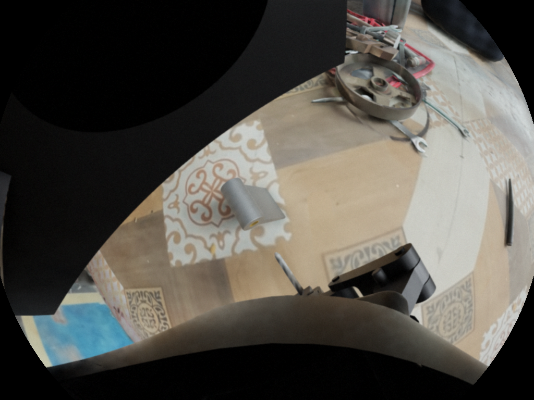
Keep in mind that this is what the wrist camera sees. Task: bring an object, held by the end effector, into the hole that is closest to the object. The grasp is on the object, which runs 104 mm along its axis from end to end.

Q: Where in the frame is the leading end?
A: (275, 252)
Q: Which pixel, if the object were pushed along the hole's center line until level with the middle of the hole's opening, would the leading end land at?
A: (256, 222)
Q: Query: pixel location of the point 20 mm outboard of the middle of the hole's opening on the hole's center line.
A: (265, 242)
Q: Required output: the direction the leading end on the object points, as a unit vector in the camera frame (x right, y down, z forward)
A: [-0.52, -0.76, 0.39]
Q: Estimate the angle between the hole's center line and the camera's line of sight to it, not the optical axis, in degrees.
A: 76°
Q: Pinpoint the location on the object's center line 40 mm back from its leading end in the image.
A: (300, 290)
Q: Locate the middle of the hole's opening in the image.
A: (254, 223)
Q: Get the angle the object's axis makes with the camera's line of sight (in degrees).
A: 81°
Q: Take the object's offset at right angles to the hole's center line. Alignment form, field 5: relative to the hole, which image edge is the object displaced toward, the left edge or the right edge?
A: Right edge
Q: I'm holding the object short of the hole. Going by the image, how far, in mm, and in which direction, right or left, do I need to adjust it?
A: 2.2 mm, left
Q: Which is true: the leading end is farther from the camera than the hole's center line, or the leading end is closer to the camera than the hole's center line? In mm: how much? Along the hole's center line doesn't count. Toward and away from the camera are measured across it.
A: Can't tell exactly from this view: probably between 5.0 mm closer and 11.0 mm farther. A closer look or another angle would help.
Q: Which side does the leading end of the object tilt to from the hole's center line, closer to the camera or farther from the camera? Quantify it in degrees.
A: Farther, 5°
